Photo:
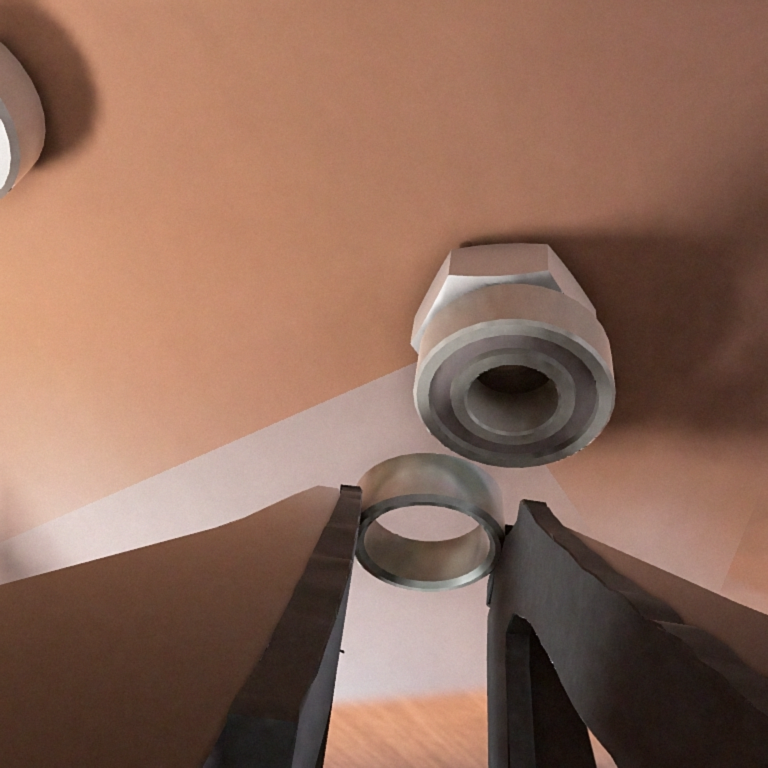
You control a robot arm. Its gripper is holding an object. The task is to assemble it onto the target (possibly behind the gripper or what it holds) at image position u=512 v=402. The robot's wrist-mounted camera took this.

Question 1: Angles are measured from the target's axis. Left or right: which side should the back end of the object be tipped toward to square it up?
Left

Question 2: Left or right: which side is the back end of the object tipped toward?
Right

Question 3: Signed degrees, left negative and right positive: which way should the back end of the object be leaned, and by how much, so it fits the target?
-4.3°

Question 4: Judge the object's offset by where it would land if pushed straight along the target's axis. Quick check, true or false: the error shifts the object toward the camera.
False

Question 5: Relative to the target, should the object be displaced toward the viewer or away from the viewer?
Toward the viewer

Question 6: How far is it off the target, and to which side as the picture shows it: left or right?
8.3 mm to the left
